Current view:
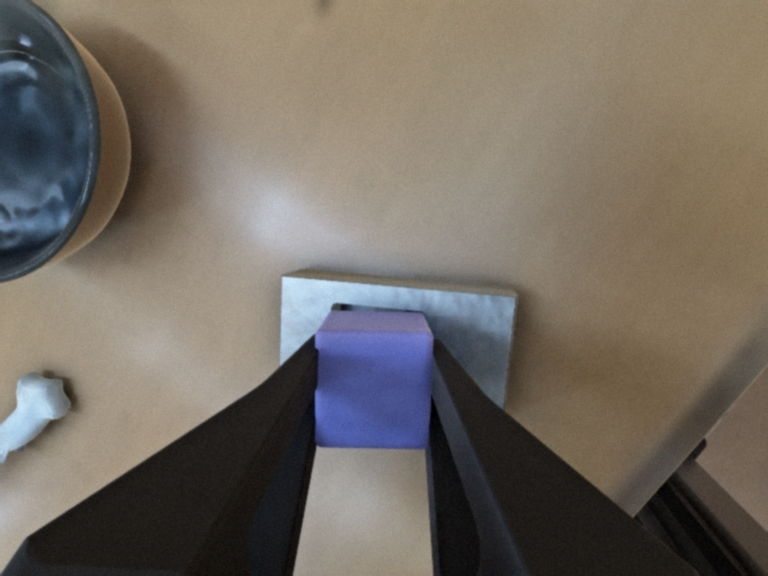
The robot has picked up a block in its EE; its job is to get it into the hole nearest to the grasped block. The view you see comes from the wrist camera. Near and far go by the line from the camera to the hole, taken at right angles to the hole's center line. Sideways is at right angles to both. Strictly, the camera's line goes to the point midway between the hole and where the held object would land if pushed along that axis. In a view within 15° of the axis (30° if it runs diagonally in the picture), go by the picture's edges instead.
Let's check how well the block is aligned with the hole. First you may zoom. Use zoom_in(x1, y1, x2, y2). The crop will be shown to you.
zoom_in(300, 290, 490, 480)
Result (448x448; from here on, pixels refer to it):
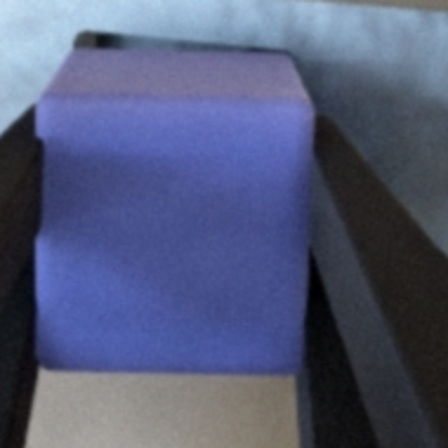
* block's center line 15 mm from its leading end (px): [174, 204]
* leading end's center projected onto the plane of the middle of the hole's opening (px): [181, 156]
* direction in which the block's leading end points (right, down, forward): [0.00, -0.14, 0.99]
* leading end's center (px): [177, 163]
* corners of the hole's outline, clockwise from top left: [73, 29], [301, 51], [282, 286], [63, 256]
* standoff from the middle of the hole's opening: 3.2 mm
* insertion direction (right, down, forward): [0.17, -0.15, 0.97]
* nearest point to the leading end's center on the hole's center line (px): [173, 165]

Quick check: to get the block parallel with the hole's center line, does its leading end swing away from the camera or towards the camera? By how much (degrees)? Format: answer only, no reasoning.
6° towards

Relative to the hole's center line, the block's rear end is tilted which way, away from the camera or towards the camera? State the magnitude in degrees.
6° towards

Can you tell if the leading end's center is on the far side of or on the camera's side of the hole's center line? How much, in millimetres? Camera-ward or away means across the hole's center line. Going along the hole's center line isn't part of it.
0.5 mm to the camera's side

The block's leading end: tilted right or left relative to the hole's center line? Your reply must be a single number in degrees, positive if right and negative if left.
-8

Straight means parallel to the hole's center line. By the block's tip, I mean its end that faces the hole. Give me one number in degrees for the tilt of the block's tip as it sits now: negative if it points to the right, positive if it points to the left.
+8°

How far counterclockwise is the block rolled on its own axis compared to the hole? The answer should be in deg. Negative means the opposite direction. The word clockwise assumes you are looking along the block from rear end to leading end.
2

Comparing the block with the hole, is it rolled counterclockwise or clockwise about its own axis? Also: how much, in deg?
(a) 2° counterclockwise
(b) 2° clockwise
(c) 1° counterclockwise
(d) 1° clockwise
a
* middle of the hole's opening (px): [178, 158]
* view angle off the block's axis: 18°
